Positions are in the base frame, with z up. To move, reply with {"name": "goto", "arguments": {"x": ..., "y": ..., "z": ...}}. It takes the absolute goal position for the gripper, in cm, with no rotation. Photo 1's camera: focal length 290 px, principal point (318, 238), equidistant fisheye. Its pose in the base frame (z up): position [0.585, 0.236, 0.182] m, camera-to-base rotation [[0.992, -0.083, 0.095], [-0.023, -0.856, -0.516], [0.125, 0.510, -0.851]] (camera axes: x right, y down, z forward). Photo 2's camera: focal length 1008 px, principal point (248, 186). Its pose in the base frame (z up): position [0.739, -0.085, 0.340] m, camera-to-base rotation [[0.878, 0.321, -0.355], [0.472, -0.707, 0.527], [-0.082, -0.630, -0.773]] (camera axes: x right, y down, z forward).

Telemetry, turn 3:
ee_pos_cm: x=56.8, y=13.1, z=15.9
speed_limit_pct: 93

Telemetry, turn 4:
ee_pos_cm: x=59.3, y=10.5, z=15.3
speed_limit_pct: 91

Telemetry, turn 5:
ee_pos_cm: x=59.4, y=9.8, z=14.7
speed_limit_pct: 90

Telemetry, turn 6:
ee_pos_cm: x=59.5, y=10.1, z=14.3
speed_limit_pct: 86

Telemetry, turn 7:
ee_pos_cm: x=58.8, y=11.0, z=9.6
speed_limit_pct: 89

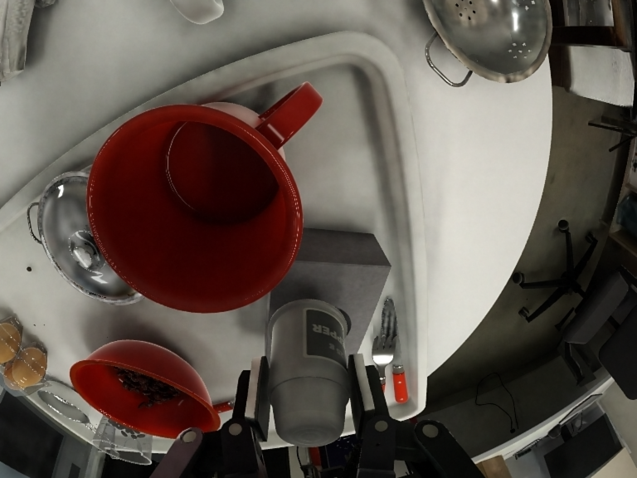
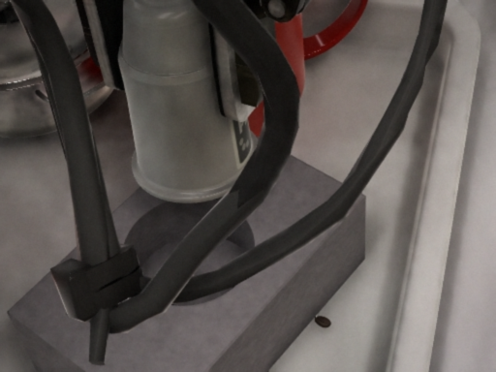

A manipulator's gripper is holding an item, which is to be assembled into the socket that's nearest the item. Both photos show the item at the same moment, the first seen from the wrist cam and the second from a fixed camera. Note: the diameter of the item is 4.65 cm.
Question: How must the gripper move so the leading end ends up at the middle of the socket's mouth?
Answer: {"name": "goto", "arguments": {"x": 59.6, "y": 8.6, "z": 7.6}}

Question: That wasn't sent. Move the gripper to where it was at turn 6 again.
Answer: {"name": "goto", "arguments": {"x": 59.5, "y": 10.1, "z": 14.3}}
